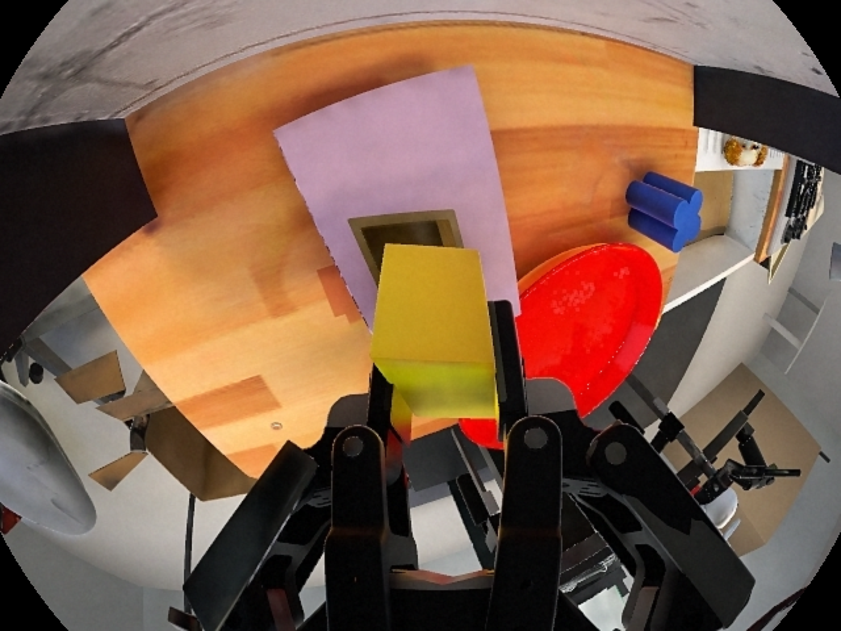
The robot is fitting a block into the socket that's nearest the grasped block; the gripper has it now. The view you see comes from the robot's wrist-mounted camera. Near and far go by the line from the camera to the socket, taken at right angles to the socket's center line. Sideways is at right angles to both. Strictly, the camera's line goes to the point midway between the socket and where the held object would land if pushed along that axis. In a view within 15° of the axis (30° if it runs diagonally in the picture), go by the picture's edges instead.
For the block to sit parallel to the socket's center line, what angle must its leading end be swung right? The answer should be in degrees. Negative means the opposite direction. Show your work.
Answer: Leading end at (444, 287)
30 mm back along its center line: (447, 365)
If it were straight, that would be at (483, 341)
The difference has a component of 43.9 px left
At about 3.59 px/mm, that's 43.9 / 3.59 = 12.2 mm
Its rear end leans asin(12.2 / 30) = 24° that way, so its leading end points right
=> -24
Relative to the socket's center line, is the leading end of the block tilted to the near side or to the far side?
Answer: Near side
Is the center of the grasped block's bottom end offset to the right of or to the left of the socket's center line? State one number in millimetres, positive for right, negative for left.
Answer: +3.0
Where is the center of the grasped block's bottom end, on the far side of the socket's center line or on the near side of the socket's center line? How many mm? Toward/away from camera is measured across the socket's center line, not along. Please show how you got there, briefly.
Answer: Leading end at (444, 287), socket at (422, 271)
Gap along the axis ≈ 11.3 mm
Pushed straight in, it lands at (434, 273)
Its miss has a component of 8.1 px to the far side
Scale that way ≈ 2.3 px/mm
Offset = 8.1 / 2.3 = 3.5 mm
=> Far side, 3.5 mm
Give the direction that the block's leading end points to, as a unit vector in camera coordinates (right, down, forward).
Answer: [0.02, -0.79, 0.62]
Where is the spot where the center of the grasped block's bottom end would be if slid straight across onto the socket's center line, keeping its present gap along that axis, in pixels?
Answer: (432, 286)
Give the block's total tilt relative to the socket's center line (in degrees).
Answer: 25°
